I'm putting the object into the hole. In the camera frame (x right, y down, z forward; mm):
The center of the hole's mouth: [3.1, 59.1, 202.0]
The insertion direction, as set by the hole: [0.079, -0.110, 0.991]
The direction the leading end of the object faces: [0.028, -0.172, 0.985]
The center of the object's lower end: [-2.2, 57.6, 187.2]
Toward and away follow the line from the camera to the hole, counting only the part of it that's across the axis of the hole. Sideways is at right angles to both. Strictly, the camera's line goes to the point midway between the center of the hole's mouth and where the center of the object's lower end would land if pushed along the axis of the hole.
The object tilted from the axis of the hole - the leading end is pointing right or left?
left
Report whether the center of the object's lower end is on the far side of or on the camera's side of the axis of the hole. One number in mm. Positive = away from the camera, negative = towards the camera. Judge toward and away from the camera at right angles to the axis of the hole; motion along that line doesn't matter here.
-2.3
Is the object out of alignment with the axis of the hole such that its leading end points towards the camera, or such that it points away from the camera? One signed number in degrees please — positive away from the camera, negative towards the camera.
-3
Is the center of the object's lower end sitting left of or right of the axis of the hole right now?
left
